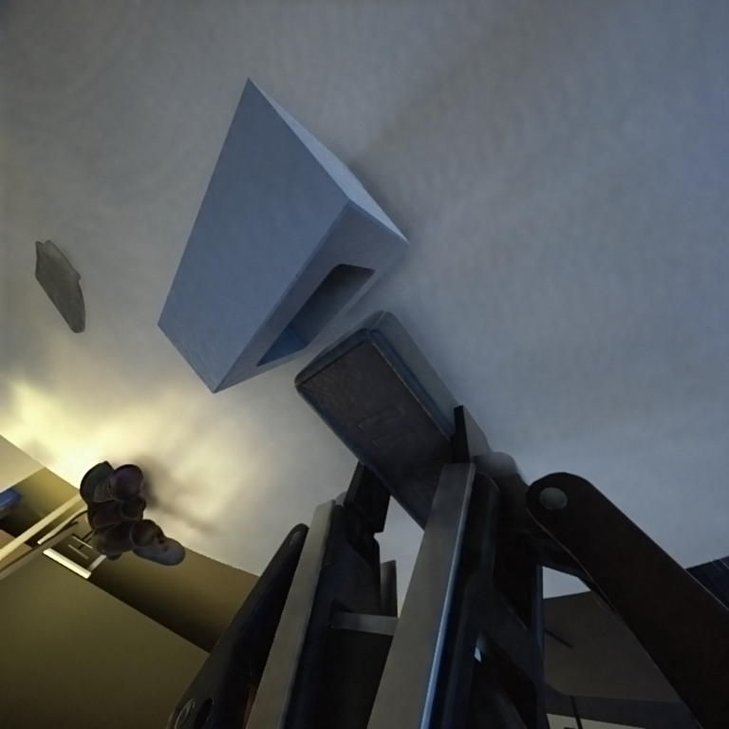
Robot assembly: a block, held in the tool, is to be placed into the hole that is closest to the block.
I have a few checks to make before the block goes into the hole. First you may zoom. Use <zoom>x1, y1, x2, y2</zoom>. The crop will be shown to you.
<zoom>150, 190, 500, 540</zoom>
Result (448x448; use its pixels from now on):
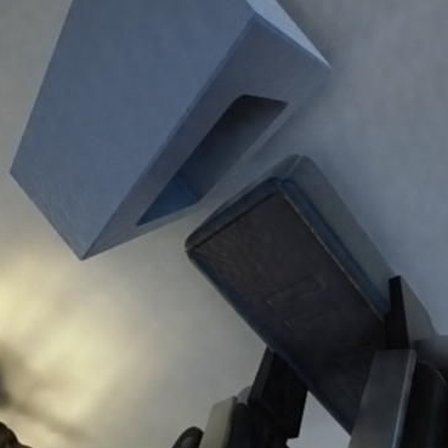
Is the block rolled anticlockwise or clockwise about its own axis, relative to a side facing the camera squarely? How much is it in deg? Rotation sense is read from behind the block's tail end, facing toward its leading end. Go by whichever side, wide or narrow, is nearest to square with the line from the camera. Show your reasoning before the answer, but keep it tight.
Across its leading end, its midline runs from (200, 223) to (285, 160)
Square to the camera, that would run from (190, 233) to (286, 156)
So it's rolled about 32° anticlockwise
So: 32° anticlockwise
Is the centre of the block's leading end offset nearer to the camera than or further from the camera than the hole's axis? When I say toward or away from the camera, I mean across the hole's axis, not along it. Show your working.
Leading end at (238, 194), hole at (212, 164)
Gap along the axis ≈ 9.3 mm
Pushed straight in, it lands at (221, 174)
Its miss has a component of 13.5 px further from the camera
Scale that way ≈ 0.85 px/mm
Offset = 13.5 / 0.85 = 15.9 mm
So: further
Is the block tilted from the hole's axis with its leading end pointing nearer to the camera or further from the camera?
nearer
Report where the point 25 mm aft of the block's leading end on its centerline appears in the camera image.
(281, 248)
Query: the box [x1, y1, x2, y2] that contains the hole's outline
[131, 93, 290, 229]
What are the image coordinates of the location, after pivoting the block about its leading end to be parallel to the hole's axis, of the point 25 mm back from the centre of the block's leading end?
(283, 250)
